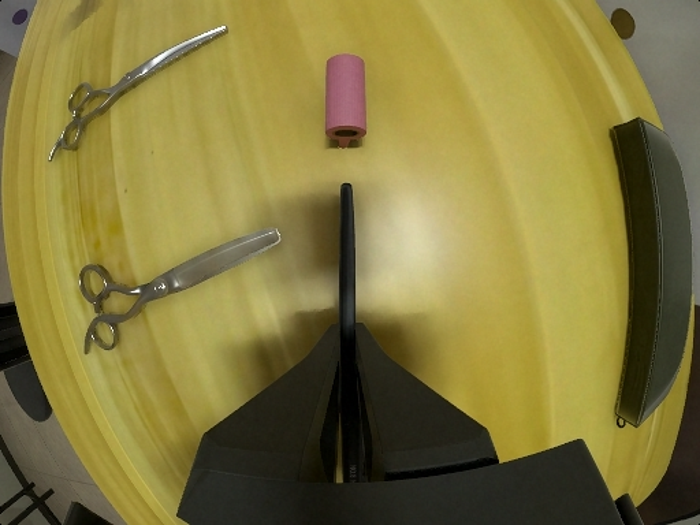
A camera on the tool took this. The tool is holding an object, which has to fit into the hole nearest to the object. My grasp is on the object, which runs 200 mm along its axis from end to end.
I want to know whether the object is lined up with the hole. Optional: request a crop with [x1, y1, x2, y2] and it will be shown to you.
[260, 110, 440, 290]
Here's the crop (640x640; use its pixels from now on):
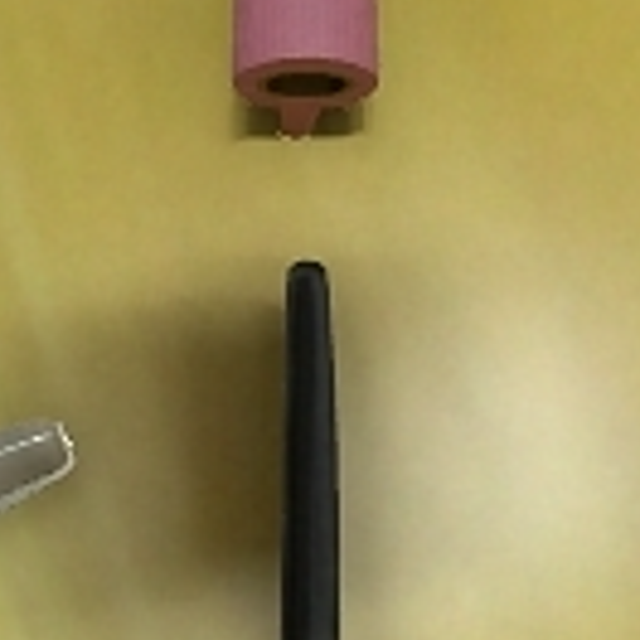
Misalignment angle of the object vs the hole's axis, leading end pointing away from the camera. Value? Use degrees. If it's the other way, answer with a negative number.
1
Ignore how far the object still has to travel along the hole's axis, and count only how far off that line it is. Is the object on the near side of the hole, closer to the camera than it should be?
Yes
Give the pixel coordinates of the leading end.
[307, 260]
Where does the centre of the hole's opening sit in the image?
[305, 85]
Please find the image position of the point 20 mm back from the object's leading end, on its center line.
[307, 440]
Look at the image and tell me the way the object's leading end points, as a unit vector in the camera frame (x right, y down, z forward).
[0.00, -1.00, -0.04]
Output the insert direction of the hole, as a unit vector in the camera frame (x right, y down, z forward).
[-0.01, -1.00, -0.05]
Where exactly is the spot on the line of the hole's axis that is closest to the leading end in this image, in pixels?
[307, 274]
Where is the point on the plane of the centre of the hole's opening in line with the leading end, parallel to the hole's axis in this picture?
[305, 60]
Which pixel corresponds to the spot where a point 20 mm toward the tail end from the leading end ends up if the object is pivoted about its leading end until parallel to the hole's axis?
[309, 440]
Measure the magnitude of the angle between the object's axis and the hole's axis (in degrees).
1
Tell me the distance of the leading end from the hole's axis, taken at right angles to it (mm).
8
